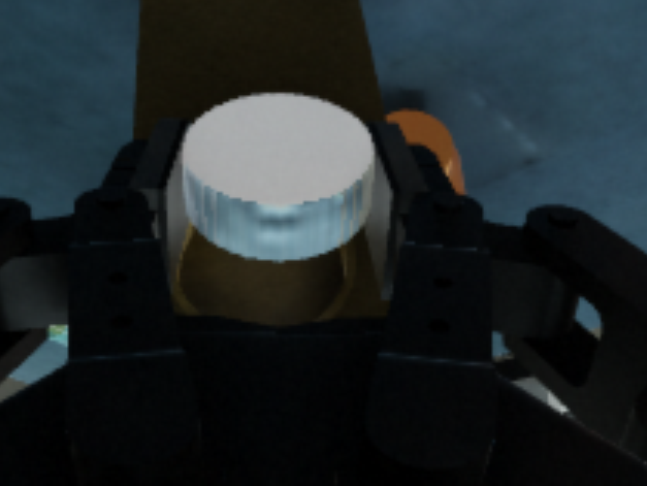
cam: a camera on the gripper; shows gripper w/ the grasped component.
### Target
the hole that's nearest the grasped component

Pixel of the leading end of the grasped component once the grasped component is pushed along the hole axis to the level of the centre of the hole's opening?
(276, 240)
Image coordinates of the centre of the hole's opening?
(261, 256)
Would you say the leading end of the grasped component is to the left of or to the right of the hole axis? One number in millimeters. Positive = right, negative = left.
3.5
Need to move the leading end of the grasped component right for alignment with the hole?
no
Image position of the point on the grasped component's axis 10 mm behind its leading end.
(278, 158)
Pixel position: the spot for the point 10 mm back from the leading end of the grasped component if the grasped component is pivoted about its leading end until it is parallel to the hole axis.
(278, 171)
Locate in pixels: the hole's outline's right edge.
(347, 256)
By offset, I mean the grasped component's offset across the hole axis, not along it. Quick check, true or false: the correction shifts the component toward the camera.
True
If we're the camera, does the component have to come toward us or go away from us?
toward us
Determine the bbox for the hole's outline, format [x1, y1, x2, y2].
[175, 183, 347, 337]
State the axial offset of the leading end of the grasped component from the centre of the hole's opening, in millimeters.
21.2 mm
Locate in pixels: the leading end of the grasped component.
(277, 196)
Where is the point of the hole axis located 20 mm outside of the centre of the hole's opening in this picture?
(260, 216)
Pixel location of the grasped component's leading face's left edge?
(184, 195)
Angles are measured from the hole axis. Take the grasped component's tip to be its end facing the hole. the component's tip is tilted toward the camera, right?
yes
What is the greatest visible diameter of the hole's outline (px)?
171 px
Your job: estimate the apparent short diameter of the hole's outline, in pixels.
153 px
